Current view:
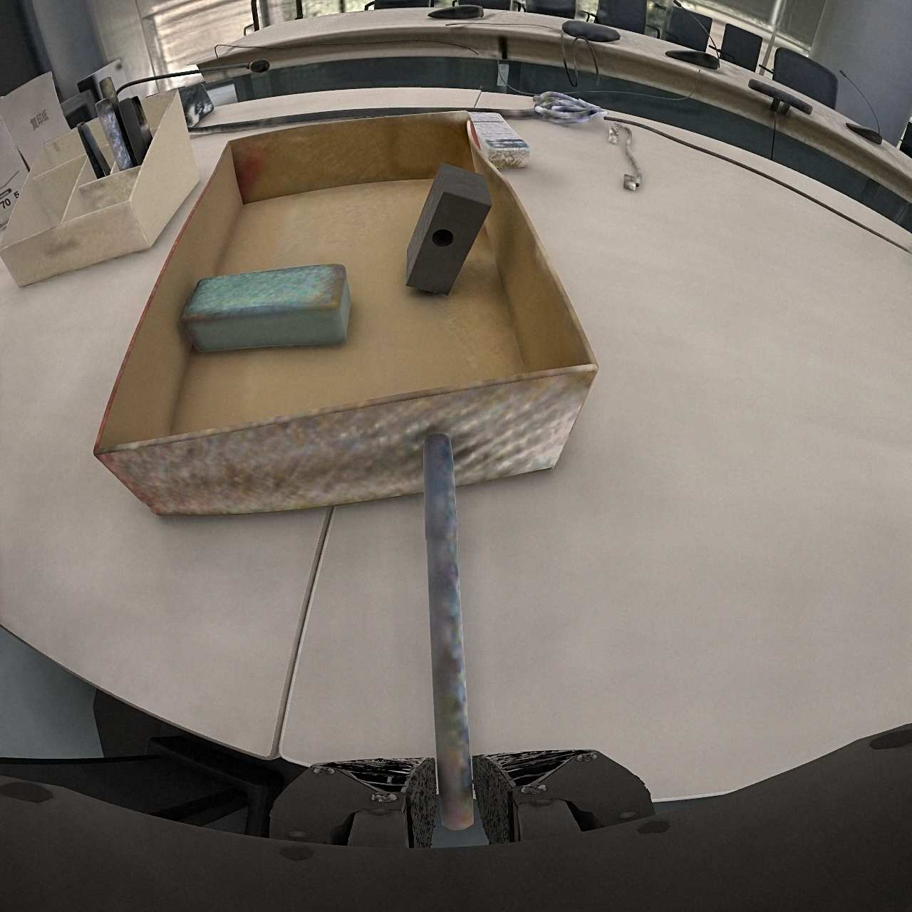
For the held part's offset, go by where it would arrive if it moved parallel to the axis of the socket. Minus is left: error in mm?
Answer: -7.7 mm

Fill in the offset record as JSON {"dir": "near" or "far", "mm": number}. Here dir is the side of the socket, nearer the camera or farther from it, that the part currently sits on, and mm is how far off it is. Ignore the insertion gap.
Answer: {"dir": "far", "mm": 4.2}
